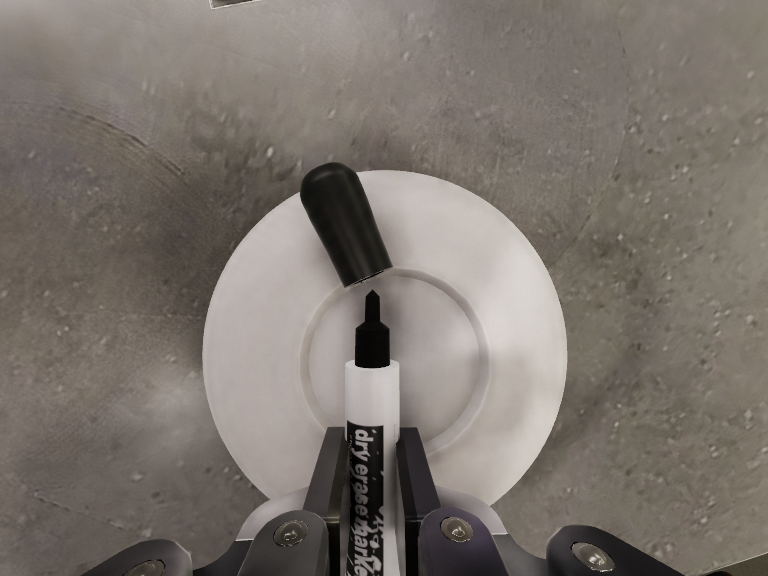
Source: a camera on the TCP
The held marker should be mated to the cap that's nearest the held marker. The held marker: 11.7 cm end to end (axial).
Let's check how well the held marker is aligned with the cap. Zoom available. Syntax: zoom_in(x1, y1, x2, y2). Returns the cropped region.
zoom_in(290, 250, 450, 410)
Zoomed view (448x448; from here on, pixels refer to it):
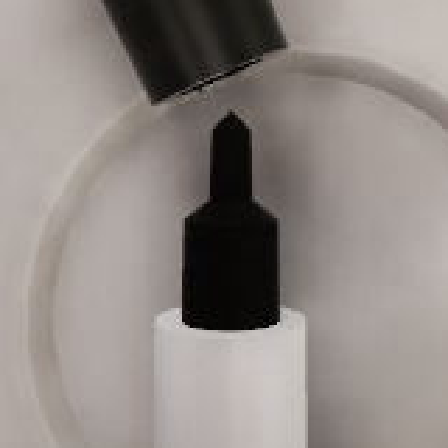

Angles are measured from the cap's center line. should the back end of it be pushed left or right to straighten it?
right

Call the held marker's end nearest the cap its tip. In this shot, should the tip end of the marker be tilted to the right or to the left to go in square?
It should be tilted to the left.

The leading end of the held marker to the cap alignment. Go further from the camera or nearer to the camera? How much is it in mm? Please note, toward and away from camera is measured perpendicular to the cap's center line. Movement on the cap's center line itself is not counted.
Can't tell exactly from this view: probably between 5.0 mm further and 30.0 mm further. A closer look or another angle would help.

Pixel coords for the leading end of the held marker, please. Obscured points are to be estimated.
(231, 109)

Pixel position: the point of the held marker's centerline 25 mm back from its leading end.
(230, 358)

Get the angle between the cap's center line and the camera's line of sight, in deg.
87 deg

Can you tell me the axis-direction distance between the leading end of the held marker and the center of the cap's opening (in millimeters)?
3.8 mm

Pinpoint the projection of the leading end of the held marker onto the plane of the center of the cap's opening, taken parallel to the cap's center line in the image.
(216, 75)
